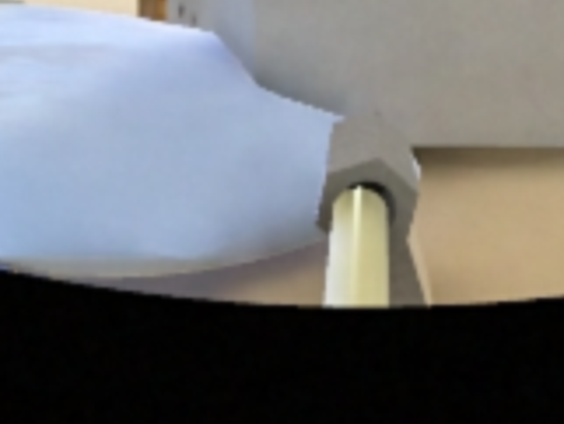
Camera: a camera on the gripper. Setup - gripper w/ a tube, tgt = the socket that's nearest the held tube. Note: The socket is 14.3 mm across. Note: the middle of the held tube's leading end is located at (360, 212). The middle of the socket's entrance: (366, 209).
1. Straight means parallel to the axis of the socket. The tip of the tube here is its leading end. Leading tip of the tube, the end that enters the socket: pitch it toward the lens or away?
Away

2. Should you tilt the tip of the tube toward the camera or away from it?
away
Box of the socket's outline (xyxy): [337, 180, 396, 237]
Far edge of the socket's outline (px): (366, 237)
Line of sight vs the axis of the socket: 19 degrees
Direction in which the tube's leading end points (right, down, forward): [0.03, -0.55, 0.83]

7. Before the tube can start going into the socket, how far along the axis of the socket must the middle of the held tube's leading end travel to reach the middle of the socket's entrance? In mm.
Can't tell exactly from this far: probably 0 to 17 mm. A closer look would settle it.
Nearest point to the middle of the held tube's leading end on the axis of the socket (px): (366, 212)
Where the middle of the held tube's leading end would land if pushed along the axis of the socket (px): (360, 209)
